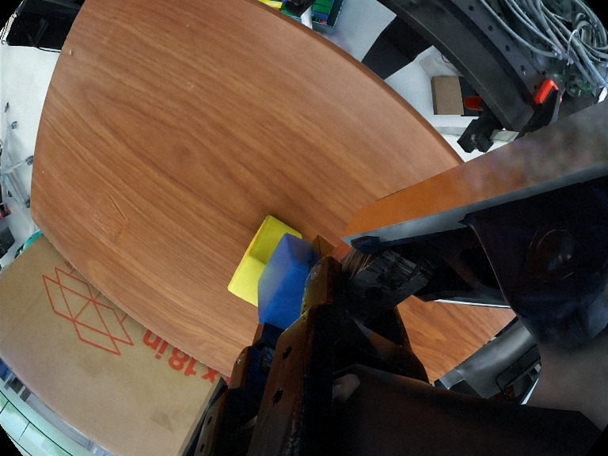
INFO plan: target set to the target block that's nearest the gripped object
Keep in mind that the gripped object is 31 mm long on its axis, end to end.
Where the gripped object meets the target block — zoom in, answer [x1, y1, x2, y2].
[200, 120, 430, 350]
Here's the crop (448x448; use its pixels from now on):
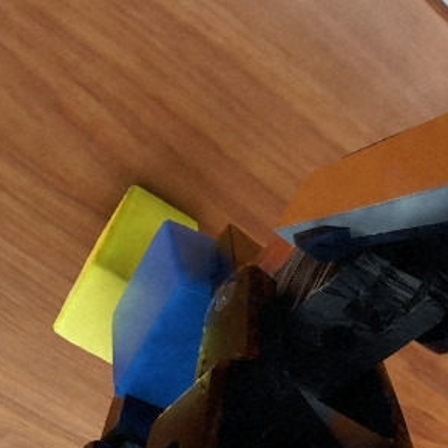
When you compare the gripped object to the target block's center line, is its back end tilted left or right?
right
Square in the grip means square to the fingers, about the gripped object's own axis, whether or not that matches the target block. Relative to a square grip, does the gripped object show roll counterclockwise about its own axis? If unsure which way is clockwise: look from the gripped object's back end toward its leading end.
yes
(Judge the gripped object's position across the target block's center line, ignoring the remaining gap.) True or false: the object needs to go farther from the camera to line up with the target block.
True
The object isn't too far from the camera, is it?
No, it isn't.
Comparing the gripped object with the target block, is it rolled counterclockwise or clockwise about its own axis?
counterclockwise
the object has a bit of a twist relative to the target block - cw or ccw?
ccw
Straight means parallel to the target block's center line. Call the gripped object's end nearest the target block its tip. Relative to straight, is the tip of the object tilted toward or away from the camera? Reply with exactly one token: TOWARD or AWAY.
AWAY
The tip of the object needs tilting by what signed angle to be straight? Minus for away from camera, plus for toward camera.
+5°
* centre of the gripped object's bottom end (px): (190, 289)
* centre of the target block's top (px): (115, 325)
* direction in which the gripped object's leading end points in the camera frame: [-0.17, -0.36, 0.92]
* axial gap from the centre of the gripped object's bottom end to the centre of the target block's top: 4.4 mm
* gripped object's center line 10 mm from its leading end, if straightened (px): (187, 313)
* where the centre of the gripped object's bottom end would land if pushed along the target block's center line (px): (191, 280)
